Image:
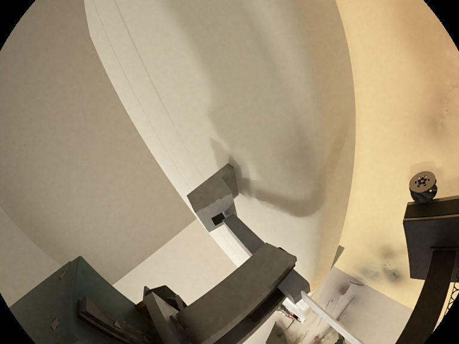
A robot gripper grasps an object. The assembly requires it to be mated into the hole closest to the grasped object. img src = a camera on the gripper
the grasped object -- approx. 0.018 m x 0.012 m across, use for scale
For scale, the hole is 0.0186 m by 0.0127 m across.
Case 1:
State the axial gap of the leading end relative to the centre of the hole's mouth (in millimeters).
5.3

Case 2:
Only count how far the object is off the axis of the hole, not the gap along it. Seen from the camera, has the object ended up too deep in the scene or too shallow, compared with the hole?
Too deep

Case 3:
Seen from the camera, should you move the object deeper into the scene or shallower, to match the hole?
Shallower

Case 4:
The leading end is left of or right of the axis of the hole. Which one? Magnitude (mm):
7.3 mm right

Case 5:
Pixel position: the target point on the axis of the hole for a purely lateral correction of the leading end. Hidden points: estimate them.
(221, 223)

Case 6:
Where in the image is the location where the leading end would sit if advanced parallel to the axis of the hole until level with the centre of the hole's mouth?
(227, 217)

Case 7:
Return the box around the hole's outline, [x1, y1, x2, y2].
[211, 211, 226, 226]

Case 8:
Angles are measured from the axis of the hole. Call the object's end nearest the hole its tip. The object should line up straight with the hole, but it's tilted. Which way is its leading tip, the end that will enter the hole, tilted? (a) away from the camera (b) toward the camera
a

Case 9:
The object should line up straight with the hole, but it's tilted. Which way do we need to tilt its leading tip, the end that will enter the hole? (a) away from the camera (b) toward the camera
b

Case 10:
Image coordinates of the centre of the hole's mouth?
(219, 219)

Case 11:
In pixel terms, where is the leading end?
(229, 221)

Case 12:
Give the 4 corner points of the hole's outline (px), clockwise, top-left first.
(211, 218), (223, 211), (226, 219), (215, 226)

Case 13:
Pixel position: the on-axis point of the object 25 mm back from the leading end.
(242, 234)
